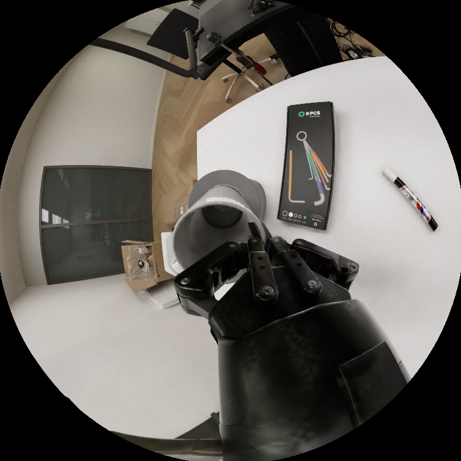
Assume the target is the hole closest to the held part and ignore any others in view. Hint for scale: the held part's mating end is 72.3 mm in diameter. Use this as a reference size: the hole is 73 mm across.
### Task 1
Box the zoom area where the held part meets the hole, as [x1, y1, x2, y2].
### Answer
[190, 160, 290, 260]
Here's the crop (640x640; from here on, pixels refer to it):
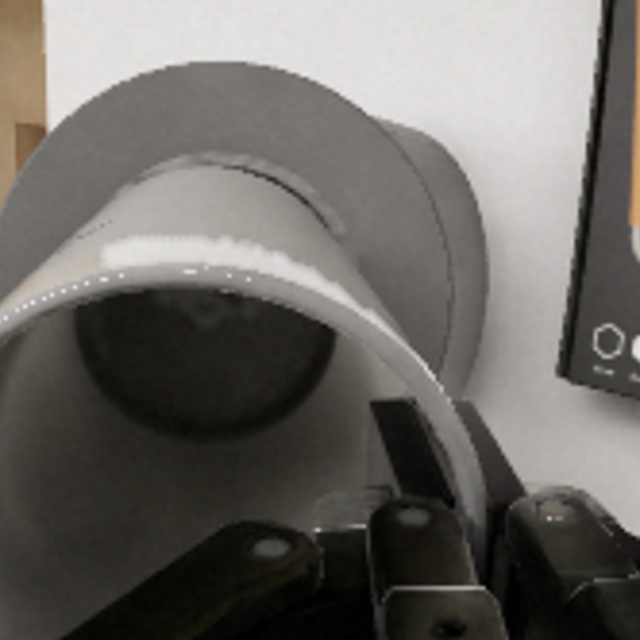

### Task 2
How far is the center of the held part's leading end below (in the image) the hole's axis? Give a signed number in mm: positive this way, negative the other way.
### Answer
0.1

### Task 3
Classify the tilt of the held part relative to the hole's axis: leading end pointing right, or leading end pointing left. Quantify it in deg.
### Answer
2 deg left

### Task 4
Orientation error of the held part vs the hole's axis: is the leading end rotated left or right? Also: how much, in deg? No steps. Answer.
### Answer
2 deg left

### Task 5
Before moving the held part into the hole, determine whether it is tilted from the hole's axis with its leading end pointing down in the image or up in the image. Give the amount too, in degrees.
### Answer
12 deg up
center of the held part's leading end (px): [207, 306]
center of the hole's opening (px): [216, 297]
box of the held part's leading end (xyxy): [67, 167, 347, 434]
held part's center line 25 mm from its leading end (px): [204, 337]
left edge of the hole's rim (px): [84, 298]
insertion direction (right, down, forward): [0.02, -0.22, 0.98]
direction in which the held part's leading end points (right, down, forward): [-0.02, -0.41, 0.91]
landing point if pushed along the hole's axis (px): [213, 297]
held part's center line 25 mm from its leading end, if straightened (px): [199, 314]
